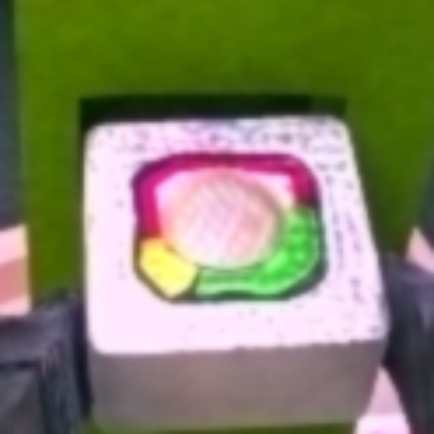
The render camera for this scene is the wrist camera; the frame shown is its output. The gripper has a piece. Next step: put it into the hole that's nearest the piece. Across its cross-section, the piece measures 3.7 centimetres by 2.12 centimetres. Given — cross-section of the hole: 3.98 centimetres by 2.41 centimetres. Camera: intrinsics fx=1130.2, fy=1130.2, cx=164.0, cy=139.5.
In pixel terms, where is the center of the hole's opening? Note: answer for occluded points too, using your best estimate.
x=209, y=152
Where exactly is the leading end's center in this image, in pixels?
x=212, y=165
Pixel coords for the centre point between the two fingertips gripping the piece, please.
x=228, y=287
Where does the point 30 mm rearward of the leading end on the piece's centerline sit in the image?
x=232, y=339
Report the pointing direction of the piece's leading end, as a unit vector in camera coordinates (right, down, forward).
[-0.06, -0.74, 0.67]
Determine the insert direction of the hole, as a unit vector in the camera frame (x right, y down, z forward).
[-0.06, -0.68, 0.73]
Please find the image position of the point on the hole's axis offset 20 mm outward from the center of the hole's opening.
x=221, y=251
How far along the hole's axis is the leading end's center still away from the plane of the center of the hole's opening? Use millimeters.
6 mm
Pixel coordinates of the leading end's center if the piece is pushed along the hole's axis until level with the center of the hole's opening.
x=208, y=137
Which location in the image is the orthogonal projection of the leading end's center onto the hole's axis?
x=212, y=181
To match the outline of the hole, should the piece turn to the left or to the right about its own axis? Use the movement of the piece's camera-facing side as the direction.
right
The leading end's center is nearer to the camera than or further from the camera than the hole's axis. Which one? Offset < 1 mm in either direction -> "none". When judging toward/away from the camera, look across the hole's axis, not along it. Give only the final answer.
nearer
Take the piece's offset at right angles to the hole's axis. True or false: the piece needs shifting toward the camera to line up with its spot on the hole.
False
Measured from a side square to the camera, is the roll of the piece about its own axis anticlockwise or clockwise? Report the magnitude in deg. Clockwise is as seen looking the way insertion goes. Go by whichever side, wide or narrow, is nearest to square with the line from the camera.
clockwise, 7°
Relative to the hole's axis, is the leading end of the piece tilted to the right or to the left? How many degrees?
0°
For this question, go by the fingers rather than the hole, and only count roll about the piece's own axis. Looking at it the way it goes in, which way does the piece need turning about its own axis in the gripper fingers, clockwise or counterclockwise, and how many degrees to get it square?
2° counterclockwise
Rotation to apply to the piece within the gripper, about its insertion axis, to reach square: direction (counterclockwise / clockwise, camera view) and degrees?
counterclockwise, 2°
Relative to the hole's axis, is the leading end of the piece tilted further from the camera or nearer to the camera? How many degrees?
nearer, 5°
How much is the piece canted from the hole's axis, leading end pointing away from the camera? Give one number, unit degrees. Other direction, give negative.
-5
